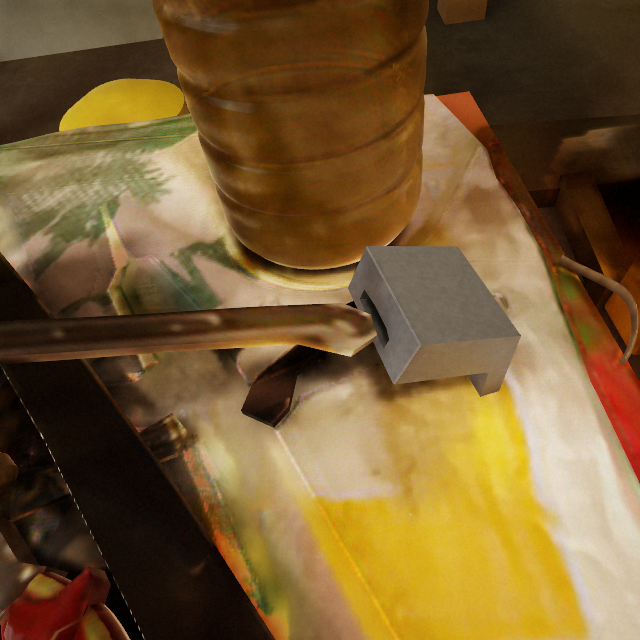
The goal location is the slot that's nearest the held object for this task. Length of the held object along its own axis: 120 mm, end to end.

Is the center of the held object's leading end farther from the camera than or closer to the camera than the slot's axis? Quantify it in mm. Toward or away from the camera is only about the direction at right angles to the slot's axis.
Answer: 1.3 mm closer

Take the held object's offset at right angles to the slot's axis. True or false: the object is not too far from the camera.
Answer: True

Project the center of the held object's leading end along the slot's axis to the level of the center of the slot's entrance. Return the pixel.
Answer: (377, 325)

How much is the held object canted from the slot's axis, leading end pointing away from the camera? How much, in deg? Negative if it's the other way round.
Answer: 0

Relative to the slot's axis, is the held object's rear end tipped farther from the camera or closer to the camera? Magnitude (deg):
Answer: 0 degrees

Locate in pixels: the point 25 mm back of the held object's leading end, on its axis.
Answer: (291, 332)

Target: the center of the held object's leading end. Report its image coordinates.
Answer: (373, 325)

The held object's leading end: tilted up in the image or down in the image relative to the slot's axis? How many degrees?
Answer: 0 degrees

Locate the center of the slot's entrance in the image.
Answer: (374, 317)

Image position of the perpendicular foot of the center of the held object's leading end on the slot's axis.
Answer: (370, 317)
